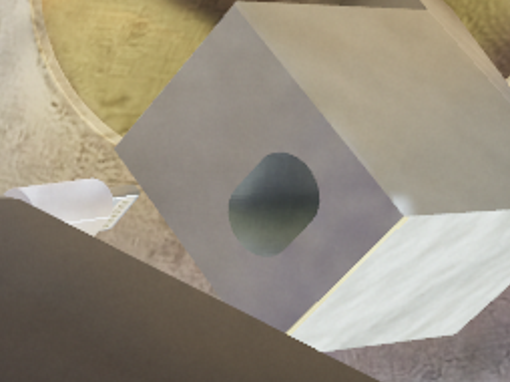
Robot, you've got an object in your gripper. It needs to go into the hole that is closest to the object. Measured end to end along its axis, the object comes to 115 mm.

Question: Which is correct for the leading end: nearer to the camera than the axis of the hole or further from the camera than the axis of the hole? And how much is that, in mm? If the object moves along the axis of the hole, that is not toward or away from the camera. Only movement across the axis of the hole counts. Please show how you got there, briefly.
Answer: Leading end at (124, 206), hole at (272, 204)
Gap along the axis ≈ 21.6 mm
Pushed straight in, it lands at (247, 200)
Its miss has a component of 25.1 px further from the camera
Scale that way ≈ 7.13 px/mm
Offset = 25.1 / 7.13 = 3.5 mm
Final answer: 3.5 mm further
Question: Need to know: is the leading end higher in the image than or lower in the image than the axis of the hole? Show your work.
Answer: Leading end at (124, 206), hole at (272, 204)
Gap along the axis ≈ 21.6 mm
Pushed straight in, it lands at (247, 200)
Its miss has a component of 5.6 px toward the top of the picture
Scale that way ≈ 8.53 px/mm
Offset = 5.6 / 8.53 = 0.7 mm
Final answer: higher
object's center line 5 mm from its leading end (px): (95, 211)
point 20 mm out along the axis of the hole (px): (159, 211)
